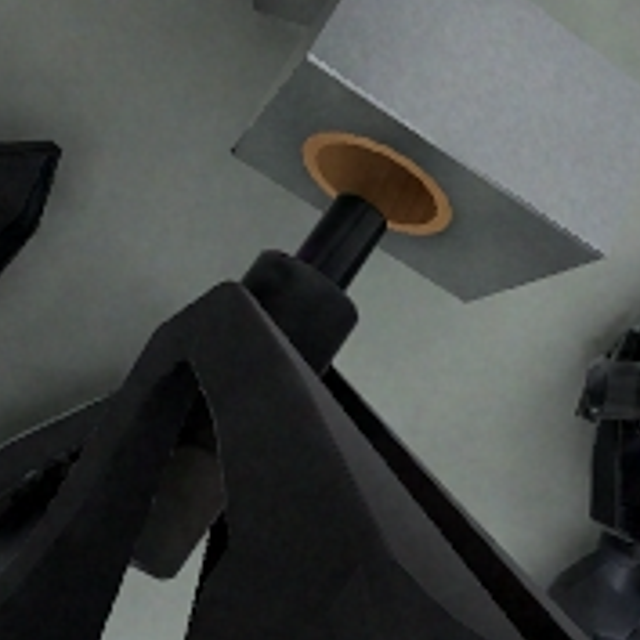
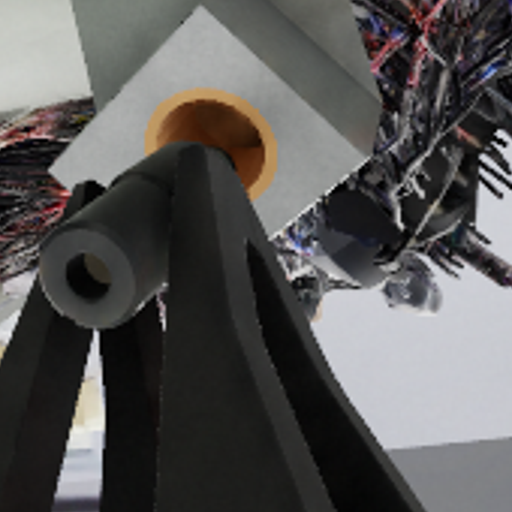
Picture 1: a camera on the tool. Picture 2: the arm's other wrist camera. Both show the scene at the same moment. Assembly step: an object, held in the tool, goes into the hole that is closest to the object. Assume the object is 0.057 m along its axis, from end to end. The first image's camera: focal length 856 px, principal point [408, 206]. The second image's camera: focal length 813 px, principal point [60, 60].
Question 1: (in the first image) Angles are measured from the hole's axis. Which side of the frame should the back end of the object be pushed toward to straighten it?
Right
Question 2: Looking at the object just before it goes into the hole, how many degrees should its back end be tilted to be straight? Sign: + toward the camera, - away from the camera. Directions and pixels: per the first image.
+5.7°
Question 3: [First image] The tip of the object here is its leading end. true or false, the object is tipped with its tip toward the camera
true
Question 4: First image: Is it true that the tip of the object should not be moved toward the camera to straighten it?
Yes
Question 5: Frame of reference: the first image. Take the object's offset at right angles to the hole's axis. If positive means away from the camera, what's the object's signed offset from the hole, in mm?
-2.6 mm
